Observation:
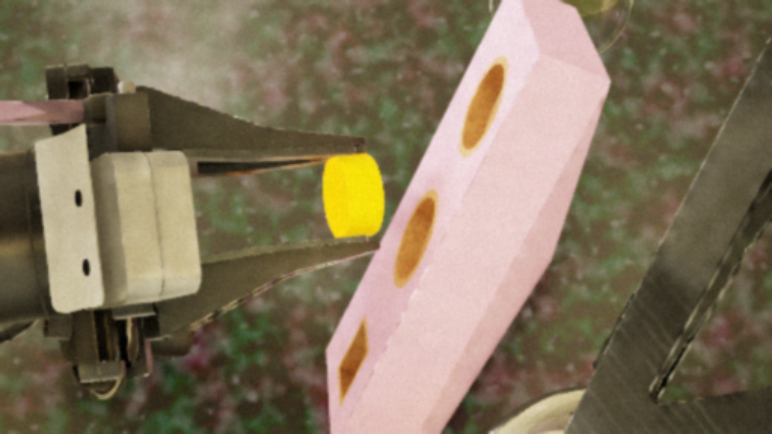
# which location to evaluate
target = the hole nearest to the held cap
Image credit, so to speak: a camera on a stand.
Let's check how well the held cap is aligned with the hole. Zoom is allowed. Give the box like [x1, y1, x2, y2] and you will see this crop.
[290, 90, 500, 300]
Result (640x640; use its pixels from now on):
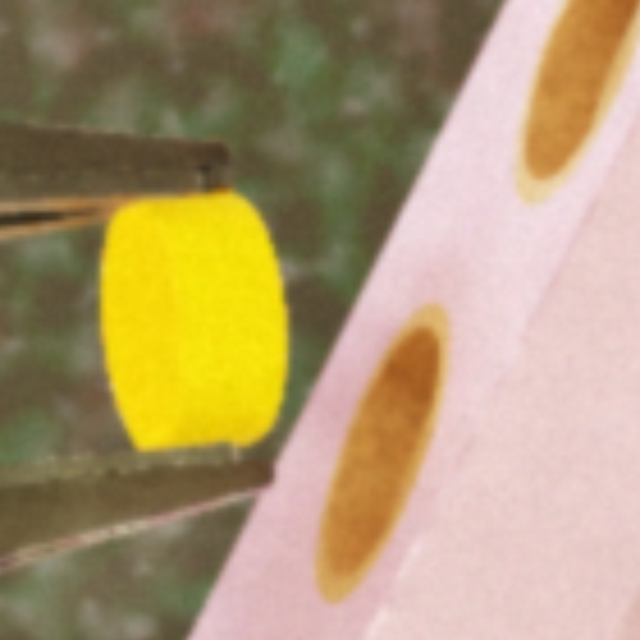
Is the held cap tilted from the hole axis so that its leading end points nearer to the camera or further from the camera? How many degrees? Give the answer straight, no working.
Further, 8°
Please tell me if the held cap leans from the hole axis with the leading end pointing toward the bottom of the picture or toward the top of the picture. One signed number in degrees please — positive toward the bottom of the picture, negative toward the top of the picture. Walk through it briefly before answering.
Leading end at (246, 317)
10 mm back along its center line: (163, 324)
If it were straight, that would be at (166, 287)
The difference has a component of 36.3 px toward the bottom of the picture
At about 8.9 px/mm, that's 36.3 / 8.9 = 4.1 mm
Its tail end leans asin(4.1 / 10) = 24° that way, so its leading end points toward the top of the picture
=> -24
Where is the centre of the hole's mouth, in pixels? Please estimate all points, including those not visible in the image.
(381, 452)
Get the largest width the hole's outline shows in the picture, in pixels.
271 px
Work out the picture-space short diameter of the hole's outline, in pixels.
70 px
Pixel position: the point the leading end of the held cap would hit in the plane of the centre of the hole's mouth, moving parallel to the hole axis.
(406, 377)
